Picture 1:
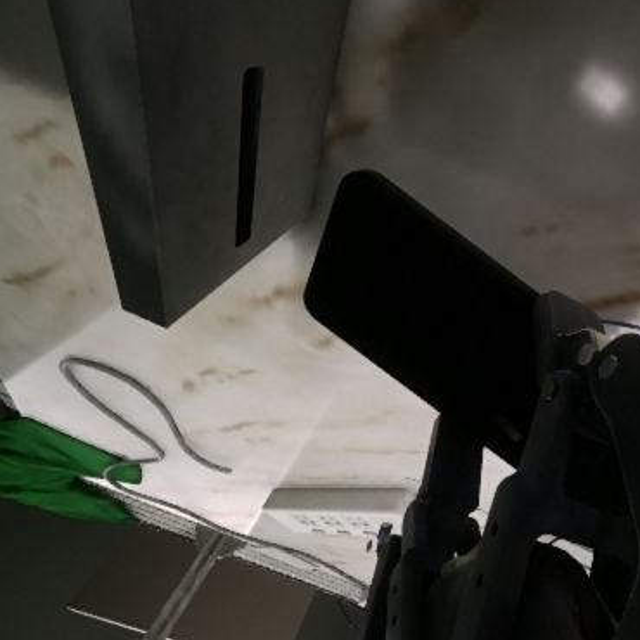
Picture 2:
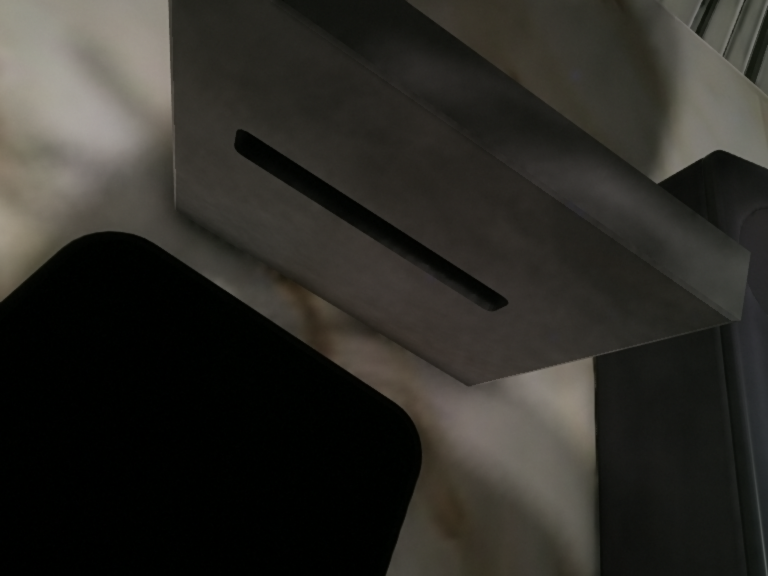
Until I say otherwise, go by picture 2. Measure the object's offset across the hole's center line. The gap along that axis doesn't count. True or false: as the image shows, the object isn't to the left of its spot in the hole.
False
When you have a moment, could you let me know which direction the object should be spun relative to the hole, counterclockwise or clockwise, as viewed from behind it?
Counterclockwise
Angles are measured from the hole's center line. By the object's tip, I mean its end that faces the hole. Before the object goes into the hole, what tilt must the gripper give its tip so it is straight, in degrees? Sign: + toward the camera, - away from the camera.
+13°
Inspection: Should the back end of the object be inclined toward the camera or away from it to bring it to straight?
The back end should be inclined 13° away from the camera.
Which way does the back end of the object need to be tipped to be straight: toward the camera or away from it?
The back end needs to be tipped away from the camera.
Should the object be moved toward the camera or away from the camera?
away from the camera
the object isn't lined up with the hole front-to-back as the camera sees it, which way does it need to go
back, away from the camera
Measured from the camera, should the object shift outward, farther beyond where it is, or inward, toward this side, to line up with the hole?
Outward
